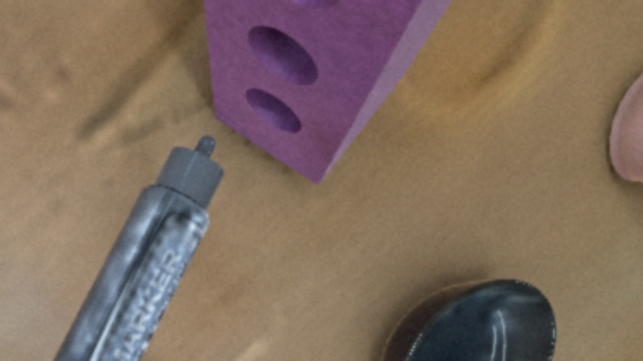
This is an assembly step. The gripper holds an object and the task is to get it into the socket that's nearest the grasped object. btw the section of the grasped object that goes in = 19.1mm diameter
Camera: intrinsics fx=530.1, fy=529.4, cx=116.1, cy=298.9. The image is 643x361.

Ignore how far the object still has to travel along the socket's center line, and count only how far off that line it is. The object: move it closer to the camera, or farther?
Farther
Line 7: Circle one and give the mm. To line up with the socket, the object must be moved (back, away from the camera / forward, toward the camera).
Back, away from the camera, 5.7 mm
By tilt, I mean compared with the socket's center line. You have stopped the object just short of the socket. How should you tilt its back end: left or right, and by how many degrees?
Left, 10°
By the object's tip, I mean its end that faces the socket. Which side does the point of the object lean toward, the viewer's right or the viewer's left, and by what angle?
The viewer's left, 10°
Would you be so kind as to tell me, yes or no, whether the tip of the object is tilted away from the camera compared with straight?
Yes
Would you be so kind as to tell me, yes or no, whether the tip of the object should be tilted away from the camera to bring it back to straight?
No
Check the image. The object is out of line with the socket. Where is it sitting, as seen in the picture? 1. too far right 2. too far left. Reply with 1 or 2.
2
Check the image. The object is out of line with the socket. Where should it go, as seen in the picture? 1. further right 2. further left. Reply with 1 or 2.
1
